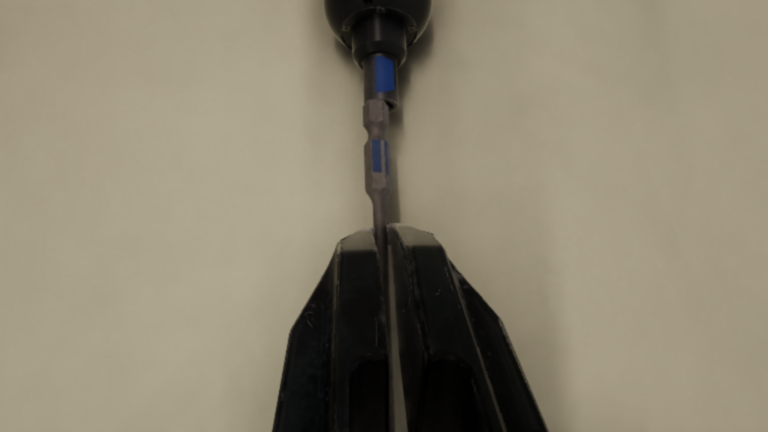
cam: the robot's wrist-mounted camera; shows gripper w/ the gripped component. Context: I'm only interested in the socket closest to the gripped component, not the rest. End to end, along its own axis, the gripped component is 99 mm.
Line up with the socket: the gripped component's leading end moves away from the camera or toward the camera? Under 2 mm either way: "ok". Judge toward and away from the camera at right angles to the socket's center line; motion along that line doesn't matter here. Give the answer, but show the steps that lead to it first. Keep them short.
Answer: Leading end at [375, 103], socket at [381, 107]
Gap along the axis ≈ 3.0 mm
Pushed straight in, it lands at [375, 93]
Its miss has a component of 14.0 px toward the camera
Scale that way ≈ 1.65 px/mm
Offset = 14.0 / 1.65 = 8.5 mm
Answer: away
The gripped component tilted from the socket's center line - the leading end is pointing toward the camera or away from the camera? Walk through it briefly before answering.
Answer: If it were straight, the gripped component would be seen about 63° from end-on
It's seen about 61° from end-on
Its rear end leans 63 - 61 = 2° toward the camera, so its leading end points away from the camera
Answer: away
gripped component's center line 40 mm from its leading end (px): [381, 245]
